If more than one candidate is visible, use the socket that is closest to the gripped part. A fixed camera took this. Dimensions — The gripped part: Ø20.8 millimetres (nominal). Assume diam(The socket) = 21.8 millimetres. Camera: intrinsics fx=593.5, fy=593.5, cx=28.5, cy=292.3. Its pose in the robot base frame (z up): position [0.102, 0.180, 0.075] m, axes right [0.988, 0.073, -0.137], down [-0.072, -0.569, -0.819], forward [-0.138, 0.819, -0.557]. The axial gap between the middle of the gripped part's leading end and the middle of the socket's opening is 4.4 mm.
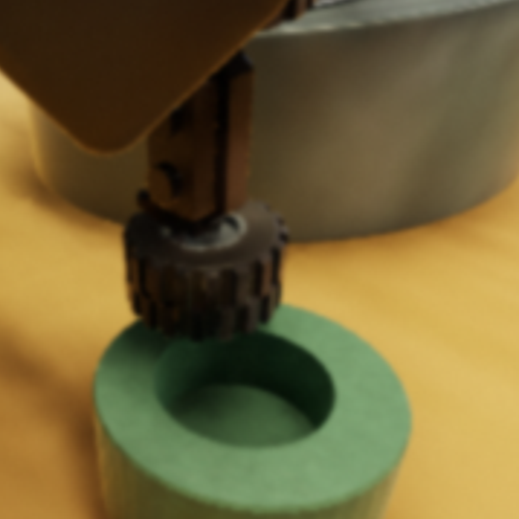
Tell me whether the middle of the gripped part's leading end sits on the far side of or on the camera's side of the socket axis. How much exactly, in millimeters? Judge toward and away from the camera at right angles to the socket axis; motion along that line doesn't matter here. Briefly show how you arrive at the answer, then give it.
Leading end at (201, 295), socket at (240, 380)
Gap along the axis ≈ 4.4 mm
Pushed straight in, it lands at (200, 320)
Its miss has a component of 57.0 px away from the camera
Scale that way ≈ 4.72 px/mm
Offset = 57.0 / 4.72 = 12.1 mm
=> Far side, 12.1 mm
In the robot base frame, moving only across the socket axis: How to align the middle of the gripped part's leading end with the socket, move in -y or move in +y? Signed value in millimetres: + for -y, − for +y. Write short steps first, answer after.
Move right ≈ 5.5 mm, along [0.98, -0.21, 0.00]
Move away from the camera ≈ -12.1 mm, along [0.21, 0.98, 0.00]
y: 5.5 × -0.21 + -12.1 × 0.98 = -13.0 mm
=> 13.0
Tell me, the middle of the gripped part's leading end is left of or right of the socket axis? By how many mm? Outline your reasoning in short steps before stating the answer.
Leading end at (201, 295), socket at (240, 380)
Gap along the axis ≈ 4.4 mm
Pushed straight in, it lands at (200, 320)
Its miss has a component of 42.5 px left
Scale that way ≈ 7.7 px/mm
Offset = 42.5 / 7.7 = 5.5 mm
=> Left, 5.5 mm
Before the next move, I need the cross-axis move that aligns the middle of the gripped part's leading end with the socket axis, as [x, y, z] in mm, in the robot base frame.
[2.8, -13.0, 0.0]
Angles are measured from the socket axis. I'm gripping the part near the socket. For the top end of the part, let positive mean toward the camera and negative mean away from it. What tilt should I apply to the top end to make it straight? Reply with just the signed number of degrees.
-3
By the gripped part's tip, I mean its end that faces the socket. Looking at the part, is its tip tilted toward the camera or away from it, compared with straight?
away
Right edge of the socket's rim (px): (335, 389)
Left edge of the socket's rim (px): (153, 373)
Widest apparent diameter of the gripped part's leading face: 153 px
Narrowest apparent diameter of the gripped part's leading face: 92 px
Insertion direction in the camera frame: [0.14, 0.82, 0.56]
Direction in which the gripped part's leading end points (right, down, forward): [0.16, 0.79, 0.60]
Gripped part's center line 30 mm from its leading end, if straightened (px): (207, 79)
